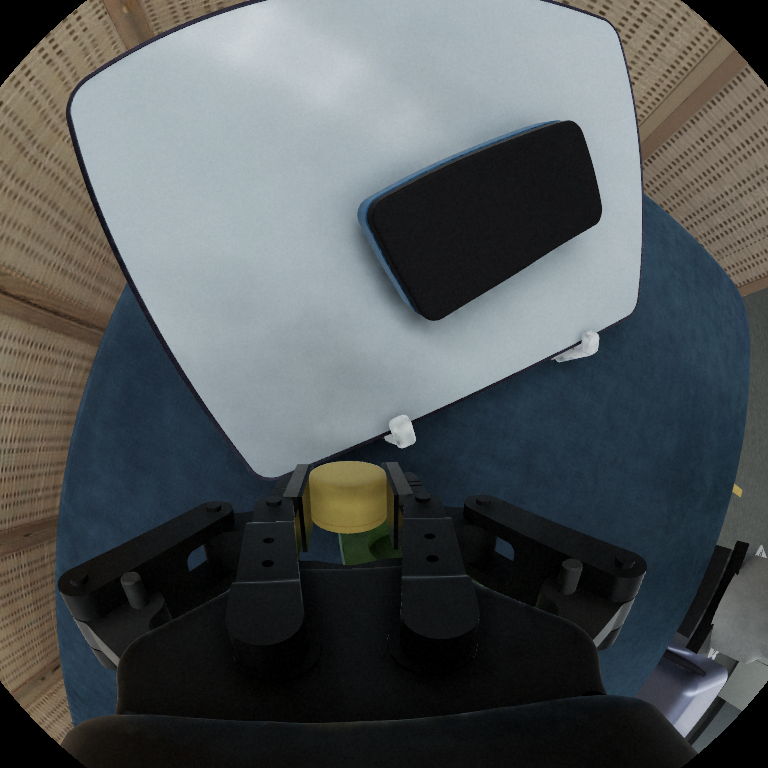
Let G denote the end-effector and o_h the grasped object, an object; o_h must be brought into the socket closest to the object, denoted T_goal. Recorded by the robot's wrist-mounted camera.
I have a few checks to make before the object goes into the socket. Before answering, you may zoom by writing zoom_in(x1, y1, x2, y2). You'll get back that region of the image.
zoom_in(220, 390, 490, 660)
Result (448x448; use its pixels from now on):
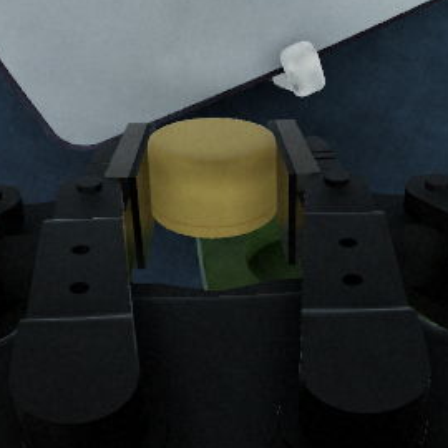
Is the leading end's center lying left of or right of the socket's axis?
Left
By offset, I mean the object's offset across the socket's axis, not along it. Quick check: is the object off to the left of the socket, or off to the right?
It's off to the left.
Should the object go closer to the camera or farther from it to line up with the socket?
Farther
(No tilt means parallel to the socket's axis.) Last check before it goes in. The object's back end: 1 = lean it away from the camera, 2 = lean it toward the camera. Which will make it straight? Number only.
2
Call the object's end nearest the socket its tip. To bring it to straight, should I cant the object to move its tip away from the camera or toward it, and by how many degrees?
Tip away from the camera, 14°
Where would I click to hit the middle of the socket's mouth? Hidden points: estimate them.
[303, 250]
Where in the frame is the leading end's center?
[214, 206]
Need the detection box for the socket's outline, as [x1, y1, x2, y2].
[244, 211, 362, 294]
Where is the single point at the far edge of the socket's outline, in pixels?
[300, 211]
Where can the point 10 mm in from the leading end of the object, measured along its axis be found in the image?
[212, 170]
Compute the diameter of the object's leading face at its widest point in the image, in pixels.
126
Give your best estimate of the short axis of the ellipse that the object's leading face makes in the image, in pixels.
58
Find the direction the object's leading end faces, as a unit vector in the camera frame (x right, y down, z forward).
[0.00, 0.99, 0.10]
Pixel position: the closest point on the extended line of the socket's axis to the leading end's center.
[308, 184]
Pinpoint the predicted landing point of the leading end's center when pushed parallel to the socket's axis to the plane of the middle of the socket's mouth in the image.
[218, 273]
